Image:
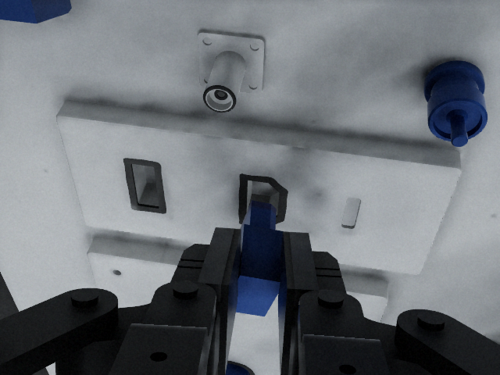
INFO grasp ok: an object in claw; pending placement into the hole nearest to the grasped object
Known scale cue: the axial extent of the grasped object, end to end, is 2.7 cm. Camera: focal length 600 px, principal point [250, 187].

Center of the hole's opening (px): [262, 203]
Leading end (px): [258, 218]
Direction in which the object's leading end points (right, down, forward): [0.06, -0.79, 0.62]
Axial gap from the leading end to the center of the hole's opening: 0.66 cm
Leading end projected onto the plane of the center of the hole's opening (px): [261, 202]
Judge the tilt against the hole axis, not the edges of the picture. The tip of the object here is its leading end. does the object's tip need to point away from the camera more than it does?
yes
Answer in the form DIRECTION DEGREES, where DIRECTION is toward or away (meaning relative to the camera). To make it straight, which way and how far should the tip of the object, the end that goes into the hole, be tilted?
away 4.6
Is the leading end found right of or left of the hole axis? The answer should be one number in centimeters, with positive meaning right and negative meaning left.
-0.03
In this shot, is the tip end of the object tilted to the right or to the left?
It's tilted to the left.
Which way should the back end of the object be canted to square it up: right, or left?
It should be canted left.
